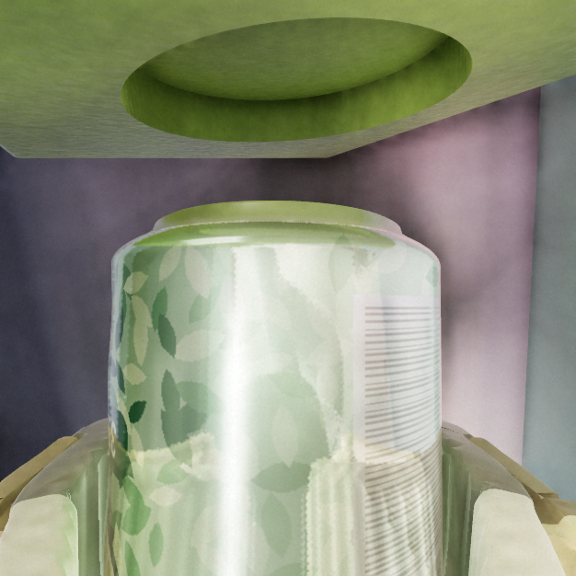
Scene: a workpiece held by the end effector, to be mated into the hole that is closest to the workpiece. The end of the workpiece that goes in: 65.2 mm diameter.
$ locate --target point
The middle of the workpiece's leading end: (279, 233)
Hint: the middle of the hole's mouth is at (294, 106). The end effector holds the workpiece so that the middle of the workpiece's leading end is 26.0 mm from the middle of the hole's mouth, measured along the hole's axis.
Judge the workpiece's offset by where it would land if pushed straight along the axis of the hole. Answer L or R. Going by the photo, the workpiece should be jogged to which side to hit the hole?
R

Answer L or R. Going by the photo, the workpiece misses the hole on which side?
L

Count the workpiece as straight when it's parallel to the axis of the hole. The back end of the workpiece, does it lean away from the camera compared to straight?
No

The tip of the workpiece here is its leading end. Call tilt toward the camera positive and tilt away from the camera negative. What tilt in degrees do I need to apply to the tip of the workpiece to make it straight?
+14°

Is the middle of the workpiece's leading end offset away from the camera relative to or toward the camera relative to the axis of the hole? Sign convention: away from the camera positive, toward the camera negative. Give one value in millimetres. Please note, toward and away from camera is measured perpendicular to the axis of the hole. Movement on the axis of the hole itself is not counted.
-2.9

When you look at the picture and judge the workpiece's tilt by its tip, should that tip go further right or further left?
The tip should go further left.

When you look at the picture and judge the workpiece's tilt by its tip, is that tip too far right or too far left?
The tip is too far right.
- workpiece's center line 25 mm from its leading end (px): (278, 347)
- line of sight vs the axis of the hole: 74 degrees
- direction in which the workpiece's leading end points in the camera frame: [0.01, -1.00, 0.03]
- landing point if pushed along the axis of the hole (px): (267, 104)
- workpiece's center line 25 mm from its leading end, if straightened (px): (289, 340)
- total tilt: 15 degrees
